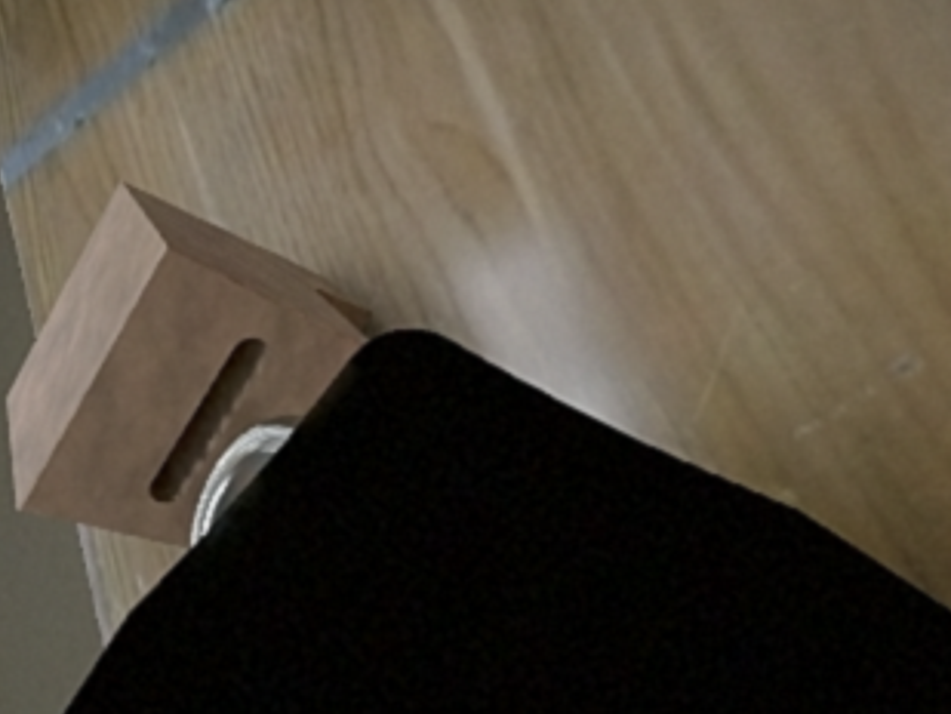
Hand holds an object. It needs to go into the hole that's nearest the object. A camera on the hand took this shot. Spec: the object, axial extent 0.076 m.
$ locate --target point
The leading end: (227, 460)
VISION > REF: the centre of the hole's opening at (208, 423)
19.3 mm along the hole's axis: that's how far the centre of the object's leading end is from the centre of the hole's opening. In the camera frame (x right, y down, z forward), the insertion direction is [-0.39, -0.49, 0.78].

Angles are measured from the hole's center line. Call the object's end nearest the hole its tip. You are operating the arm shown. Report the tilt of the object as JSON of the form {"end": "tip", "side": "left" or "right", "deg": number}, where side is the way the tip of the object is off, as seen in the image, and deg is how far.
{"end": "tip", "side": "left", "deg": 3.2}
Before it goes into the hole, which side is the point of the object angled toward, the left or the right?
It's angled toward the left.
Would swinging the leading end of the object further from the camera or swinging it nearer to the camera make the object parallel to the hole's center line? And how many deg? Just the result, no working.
7.5° further
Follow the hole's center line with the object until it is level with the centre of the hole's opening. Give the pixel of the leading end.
(200, 408)
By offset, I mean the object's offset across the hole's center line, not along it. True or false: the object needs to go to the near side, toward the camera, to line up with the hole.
False
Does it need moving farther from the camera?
Yes.
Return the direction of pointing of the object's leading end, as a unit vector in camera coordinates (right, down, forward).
[-0.47, -0.56, 0.68]
